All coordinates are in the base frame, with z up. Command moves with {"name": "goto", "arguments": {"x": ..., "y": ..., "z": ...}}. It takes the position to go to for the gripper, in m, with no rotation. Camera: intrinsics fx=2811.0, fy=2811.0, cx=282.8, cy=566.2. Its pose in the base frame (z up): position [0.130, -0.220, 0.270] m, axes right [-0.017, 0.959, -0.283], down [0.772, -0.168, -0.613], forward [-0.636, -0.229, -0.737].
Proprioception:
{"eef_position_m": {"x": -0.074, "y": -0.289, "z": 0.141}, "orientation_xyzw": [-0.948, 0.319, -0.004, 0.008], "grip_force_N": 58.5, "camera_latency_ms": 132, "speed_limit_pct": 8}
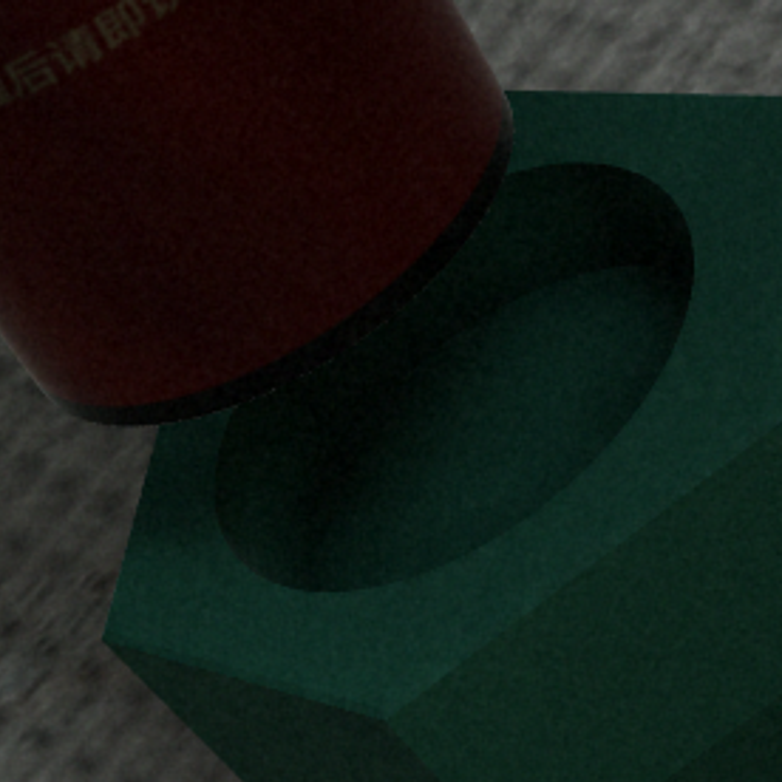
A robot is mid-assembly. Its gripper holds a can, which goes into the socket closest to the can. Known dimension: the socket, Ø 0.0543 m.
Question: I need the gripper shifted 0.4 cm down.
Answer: {"name": "goto", "arguments": {"x": -0.074, "y": -0.289, "z": 0.137}}

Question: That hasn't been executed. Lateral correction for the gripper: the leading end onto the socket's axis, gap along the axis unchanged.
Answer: {"name": "goto", "arguments": {"x": -0.069, "y": -0.281, "z": 0.144}}

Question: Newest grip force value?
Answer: 58.5 N
